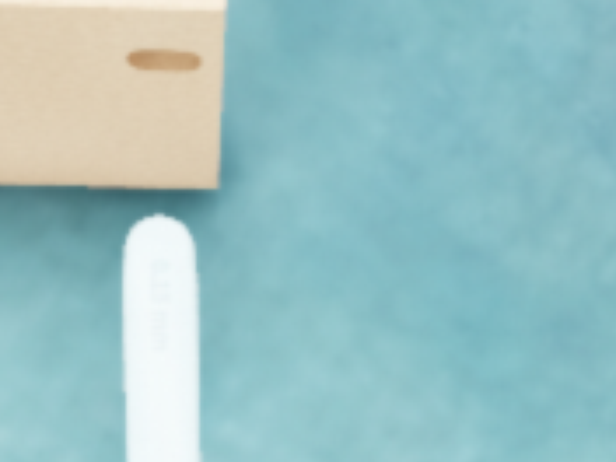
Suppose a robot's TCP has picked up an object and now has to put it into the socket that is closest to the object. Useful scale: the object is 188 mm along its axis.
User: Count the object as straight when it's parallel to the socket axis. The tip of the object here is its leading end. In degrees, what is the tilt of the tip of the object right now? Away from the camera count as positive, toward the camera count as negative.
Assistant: +10.1°
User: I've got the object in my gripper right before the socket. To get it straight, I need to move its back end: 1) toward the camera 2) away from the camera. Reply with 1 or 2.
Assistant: 2
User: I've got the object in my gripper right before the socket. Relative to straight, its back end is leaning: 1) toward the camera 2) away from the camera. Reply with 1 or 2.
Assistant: 1
